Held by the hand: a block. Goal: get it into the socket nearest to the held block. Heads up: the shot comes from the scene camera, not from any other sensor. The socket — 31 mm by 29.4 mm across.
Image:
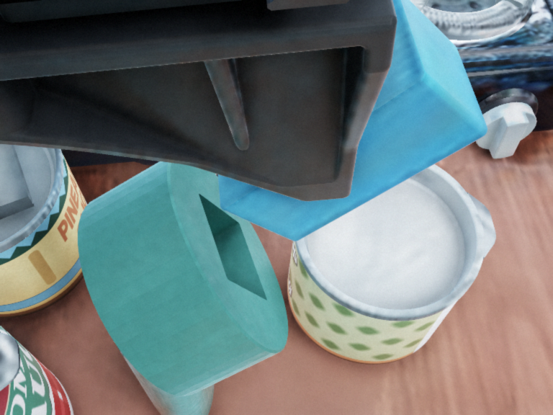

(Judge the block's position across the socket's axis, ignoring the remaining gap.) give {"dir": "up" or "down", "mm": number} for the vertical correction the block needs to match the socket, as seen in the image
{"dir": "down", "mm": 14.3}
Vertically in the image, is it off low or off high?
High
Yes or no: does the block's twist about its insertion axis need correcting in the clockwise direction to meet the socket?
No
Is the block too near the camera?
Yes
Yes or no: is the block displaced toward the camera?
Yes
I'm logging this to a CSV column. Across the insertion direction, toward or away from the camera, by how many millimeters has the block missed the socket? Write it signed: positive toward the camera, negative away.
18.7
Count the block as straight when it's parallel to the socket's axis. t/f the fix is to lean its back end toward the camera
false
